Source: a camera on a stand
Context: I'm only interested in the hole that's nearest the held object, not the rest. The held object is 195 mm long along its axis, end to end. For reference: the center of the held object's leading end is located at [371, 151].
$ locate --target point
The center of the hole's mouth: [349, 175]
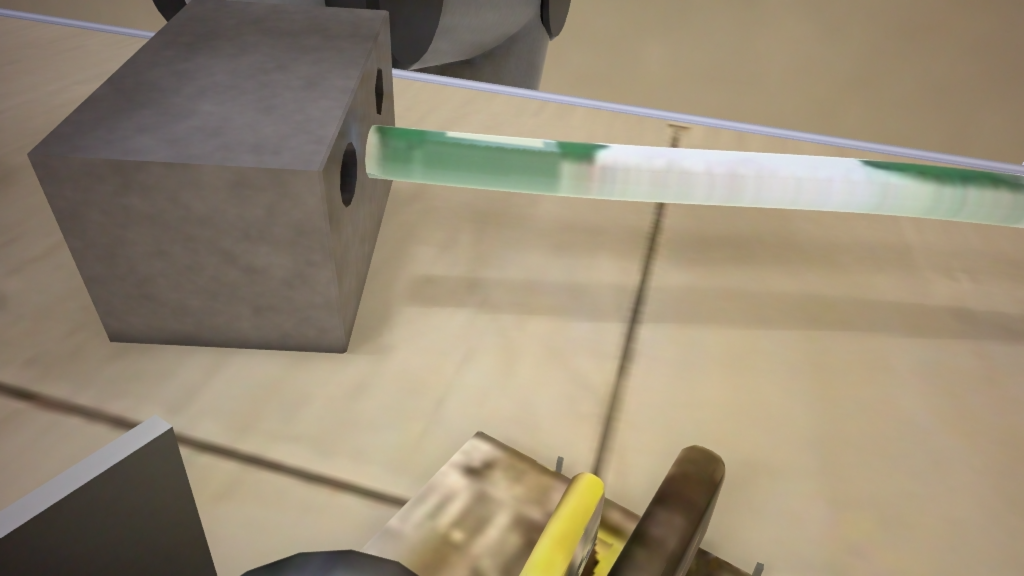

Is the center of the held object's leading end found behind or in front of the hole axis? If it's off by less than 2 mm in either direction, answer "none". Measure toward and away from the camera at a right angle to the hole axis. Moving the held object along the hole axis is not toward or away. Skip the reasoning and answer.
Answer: behind
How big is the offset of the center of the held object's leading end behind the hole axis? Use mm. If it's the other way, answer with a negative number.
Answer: +3.6
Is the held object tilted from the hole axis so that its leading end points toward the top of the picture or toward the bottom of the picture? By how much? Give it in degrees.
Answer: up, 1 degree
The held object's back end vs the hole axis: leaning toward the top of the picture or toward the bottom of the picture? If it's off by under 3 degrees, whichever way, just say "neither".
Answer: neither
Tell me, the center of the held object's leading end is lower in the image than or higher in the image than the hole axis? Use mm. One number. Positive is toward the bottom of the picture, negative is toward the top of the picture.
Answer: -4.3
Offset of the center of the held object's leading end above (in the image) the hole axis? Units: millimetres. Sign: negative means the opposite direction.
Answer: +4.3
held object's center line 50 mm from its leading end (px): [655, 174]
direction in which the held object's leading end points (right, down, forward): [-1.00, -0.08, -0.03]
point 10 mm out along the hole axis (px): [407, 178]
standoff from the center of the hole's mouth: 3.0 mm
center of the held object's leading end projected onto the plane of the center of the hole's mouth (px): [353, 150]
